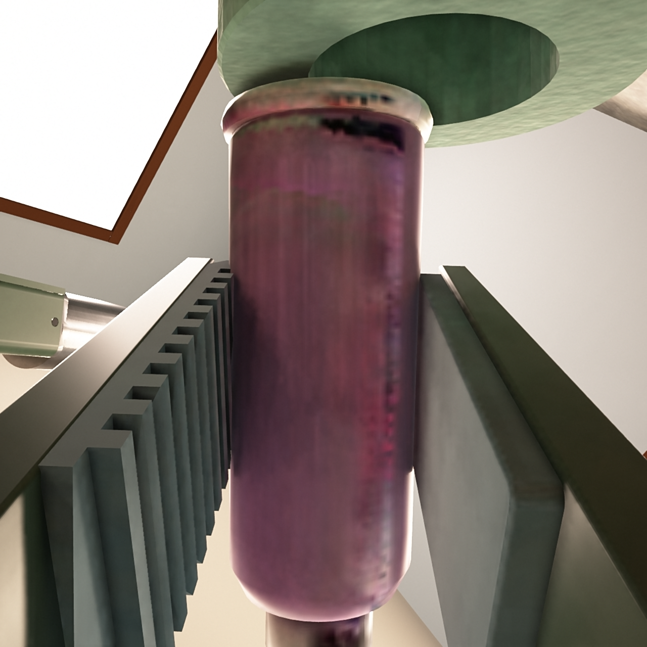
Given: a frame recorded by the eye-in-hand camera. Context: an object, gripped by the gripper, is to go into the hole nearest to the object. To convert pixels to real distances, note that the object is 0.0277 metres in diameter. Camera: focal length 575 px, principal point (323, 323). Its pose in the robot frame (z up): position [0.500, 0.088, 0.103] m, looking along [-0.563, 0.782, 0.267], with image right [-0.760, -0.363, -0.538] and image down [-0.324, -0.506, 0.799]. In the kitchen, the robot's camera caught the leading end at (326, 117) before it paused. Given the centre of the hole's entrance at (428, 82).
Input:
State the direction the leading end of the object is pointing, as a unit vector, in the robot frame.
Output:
[0.34, 0.49, -0.80]

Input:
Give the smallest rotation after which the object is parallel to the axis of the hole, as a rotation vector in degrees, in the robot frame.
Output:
[2, 1, 2]

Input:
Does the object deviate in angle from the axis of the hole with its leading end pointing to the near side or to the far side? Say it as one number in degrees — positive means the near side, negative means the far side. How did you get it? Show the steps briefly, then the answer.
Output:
If it were straight, the object would be seen about 69° from end-on
It's seen about 72° from end-on
Its back end leans 72 - 69 = 3° to the far side, so its leading end points to the near side
=> +3

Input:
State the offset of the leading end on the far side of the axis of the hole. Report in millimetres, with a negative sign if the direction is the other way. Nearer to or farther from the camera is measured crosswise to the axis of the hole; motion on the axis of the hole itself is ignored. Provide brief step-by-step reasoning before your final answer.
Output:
Leading end at (326, 117), hole at (428, 82)
Gap along the axis ≈ 1.4 mm
Pushed straight in, it lands at (326, 107)
Its miss has a component of 21.9 px to the far side
Scale that way ≈ 3.36 px/mm
Offset = 21.9 / 3.36 = 6.5 mm
=> +6.5

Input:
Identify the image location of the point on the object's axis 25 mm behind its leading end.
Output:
(327, 308)

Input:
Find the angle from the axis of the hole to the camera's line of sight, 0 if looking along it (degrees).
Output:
66

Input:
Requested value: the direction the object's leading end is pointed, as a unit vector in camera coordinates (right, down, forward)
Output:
[0.00, -1.00, -0.03]

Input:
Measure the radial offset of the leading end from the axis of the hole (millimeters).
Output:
14.2
